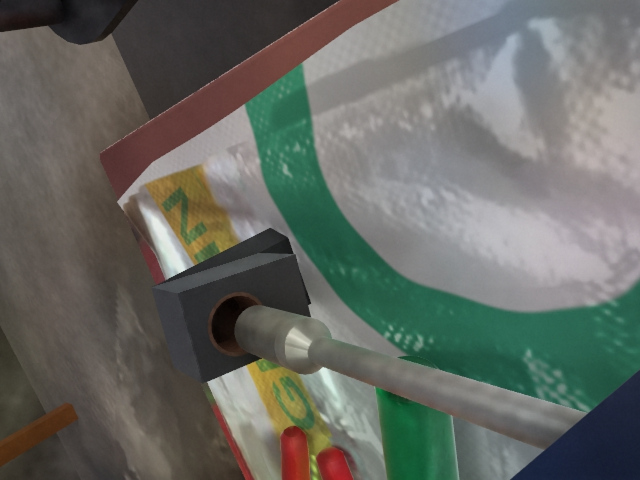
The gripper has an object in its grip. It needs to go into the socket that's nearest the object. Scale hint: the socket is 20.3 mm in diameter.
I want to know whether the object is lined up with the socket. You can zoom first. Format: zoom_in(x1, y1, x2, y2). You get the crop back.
zoom_in(180, 270, 360, 450)
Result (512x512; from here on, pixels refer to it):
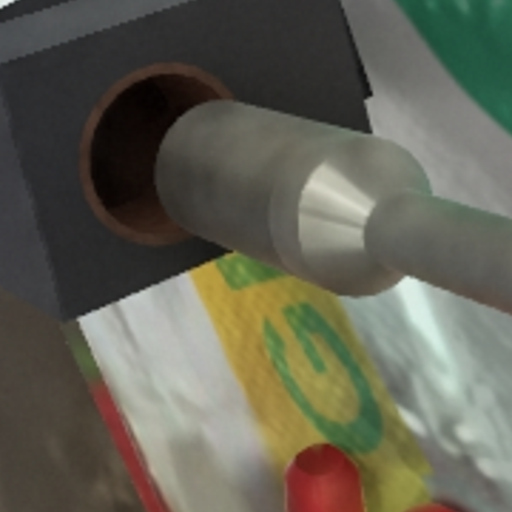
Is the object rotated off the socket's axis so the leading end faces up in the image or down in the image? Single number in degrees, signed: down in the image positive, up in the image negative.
-1.5
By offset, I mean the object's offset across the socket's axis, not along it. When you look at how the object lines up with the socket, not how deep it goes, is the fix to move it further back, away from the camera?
No
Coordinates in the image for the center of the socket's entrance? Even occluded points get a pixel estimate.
(166, 153)
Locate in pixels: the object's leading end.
(217, 167)
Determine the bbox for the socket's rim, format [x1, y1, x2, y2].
[89, 73, 238, 235]
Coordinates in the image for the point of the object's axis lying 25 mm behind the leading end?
(312, 201)
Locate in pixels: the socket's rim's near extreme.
(93, 132)
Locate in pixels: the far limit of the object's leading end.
(275, 184)
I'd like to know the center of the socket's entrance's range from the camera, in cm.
21.3 cm
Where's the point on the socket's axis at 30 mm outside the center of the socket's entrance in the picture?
(275, 185)
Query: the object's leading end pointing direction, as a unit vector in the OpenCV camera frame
[-0.51, -0.02, 0.86]
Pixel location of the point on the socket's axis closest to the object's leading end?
(195, 162)
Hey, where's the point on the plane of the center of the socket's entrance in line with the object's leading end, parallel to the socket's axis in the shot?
(186, 158)
